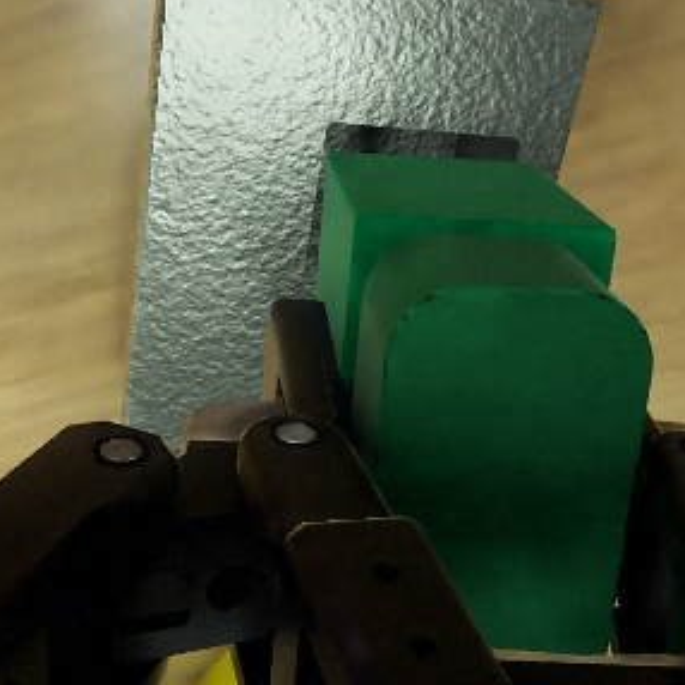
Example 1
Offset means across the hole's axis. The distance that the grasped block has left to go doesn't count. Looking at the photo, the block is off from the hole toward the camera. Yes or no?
Yes

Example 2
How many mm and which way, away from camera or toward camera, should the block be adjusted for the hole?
4.5 mm away from the camera.

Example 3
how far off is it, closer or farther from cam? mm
closer, 4.5 mm

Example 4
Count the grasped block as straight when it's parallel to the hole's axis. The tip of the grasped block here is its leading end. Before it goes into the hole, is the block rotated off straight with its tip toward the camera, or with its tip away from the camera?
It's rotated with its tip away from the camera.

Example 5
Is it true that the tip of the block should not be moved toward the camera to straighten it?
No

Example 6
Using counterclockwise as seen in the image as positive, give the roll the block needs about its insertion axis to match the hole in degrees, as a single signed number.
-2.6

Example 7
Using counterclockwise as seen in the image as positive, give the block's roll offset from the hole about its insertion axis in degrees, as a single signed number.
2.6

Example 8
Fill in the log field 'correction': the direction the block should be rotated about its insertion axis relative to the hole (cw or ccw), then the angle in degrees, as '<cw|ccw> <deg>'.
cw 2.6
